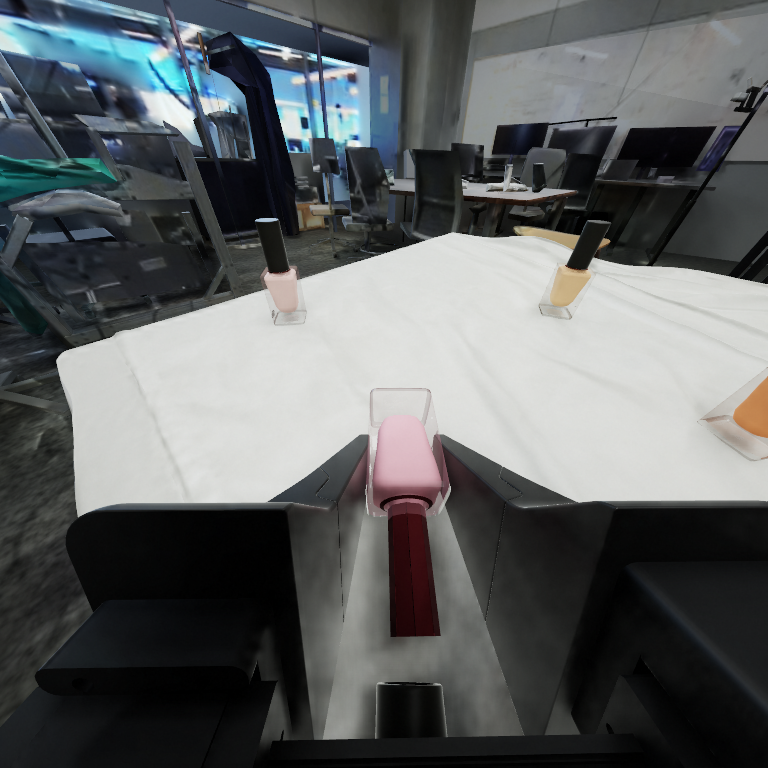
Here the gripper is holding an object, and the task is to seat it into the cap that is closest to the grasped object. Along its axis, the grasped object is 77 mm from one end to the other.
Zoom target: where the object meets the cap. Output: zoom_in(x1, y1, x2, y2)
zoom_in(220, 400, 550, 730)
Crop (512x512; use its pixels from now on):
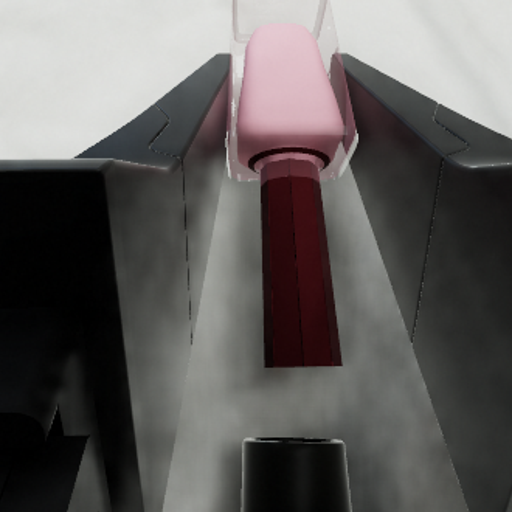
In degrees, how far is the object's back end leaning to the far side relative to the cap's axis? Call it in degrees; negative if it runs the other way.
-3
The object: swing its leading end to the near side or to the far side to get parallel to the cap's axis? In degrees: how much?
Near side, 3 degrees
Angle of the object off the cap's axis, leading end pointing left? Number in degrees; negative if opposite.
-1
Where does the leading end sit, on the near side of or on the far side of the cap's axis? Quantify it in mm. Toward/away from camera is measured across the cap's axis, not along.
Unclear from this view: somewhere between 25.0 mm to the near side and 2.0 mm to the near side. I'd look again from closer, or from another side.
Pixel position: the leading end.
(303, 367)
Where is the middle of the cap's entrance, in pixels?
(293, 439)
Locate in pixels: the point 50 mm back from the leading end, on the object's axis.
(283, 89)
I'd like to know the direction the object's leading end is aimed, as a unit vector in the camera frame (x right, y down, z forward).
[0.01, 0.71, -0.71]
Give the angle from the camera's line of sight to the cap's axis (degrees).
88 degrees
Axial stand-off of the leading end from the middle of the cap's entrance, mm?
8.1 mm
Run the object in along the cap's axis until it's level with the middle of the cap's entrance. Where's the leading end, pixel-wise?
(307, 443)
